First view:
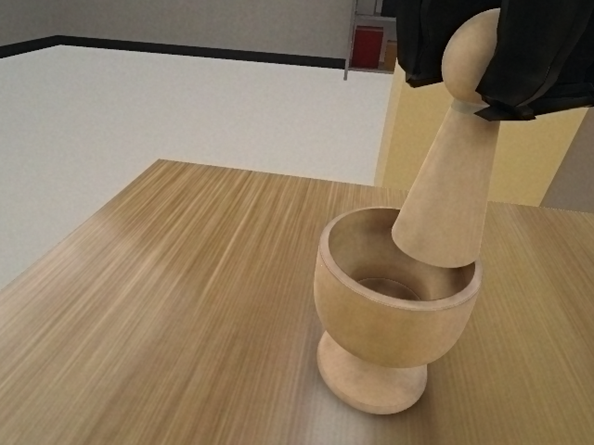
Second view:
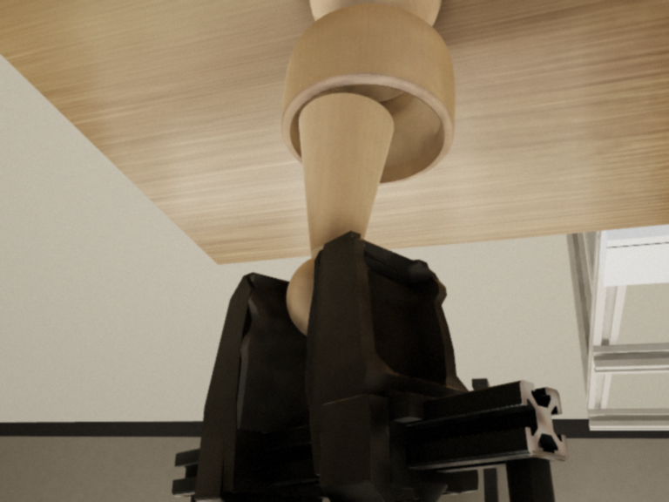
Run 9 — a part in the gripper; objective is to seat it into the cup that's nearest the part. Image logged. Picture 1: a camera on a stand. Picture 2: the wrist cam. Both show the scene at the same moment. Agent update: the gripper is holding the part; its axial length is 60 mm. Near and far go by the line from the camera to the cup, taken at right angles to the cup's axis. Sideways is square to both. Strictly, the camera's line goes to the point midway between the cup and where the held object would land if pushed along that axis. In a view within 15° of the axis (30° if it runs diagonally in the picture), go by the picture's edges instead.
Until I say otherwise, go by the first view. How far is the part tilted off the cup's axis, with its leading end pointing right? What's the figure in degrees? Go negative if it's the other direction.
0
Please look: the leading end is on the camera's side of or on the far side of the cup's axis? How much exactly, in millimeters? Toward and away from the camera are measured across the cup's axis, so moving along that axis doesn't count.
Far side, 4.9 mm
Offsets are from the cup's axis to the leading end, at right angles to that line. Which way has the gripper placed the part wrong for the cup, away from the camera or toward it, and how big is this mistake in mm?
Away from the camera, 4.9 mm.
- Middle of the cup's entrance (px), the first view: (399,248)
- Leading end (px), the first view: (434,240)
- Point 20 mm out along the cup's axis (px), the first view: (414,190)
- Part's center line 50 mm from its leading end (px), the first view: (491,58)
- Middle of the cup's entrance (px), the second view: (366,138)
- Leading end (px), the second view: (346,125)
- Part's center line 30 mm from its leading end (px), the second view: (337,223)
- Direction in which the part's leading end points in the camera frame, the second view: [0.08, -0.88, 0.47]
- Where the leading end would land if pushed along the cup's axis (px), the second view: (346,116)
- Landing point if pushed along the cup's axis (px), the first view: (431,247)
